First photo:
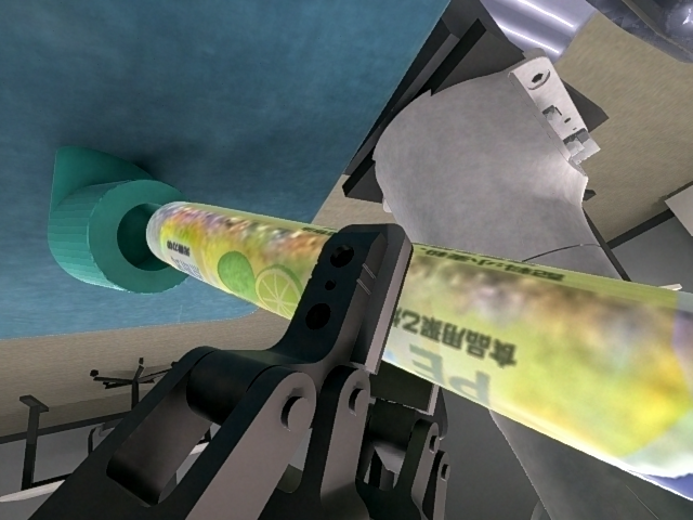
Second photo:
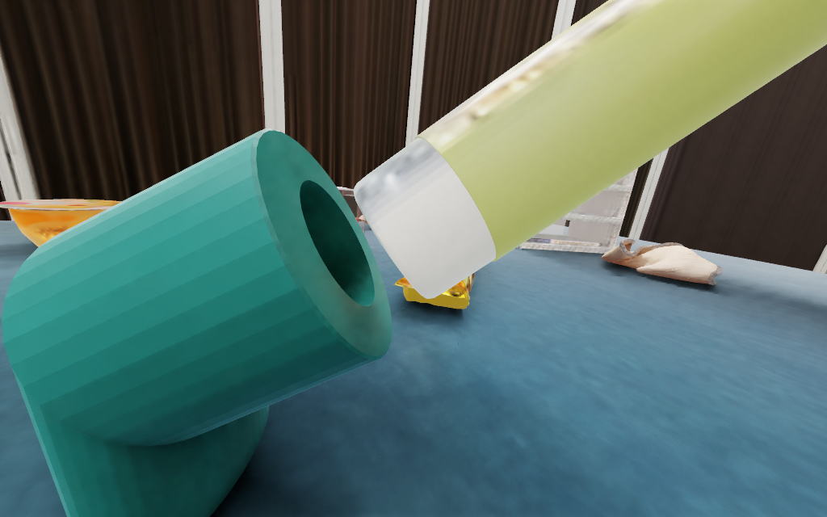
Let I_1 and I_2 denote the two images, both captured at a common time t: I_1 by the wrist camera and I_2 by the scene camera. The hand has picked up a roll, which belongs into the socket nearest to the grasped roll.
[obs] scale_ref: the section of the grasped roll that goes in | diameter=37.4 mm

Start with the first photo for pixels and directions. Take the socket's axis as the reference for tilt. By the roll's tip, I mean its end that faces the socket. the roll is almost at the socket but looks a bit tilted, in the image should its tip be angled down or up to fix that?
its tip should be angled down.

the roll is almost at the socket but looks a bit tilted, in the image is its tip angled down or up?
its tip is angled up.

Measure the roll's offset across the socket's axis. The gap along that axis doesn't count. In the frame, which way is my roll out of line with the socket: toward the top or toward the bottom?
top

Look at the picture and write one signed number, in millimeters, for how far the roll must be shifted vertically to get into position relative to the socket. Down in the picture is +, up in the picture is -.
+3.0 mm

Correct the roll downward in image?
Yes

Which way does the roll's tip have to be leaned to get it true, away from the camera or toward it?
Toward

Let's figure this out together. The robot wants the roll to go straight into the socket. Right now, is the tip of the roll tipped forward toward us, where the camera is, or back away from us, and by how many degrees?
Back away from us, 6 degrees.

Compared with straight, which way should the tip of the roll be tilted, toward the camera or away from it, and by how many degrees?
Toward the camera, 6°

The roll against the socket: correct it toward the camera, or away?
toward the camera

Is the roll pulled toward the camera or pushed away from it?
pushed

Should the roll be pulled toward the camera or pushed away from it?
pulled
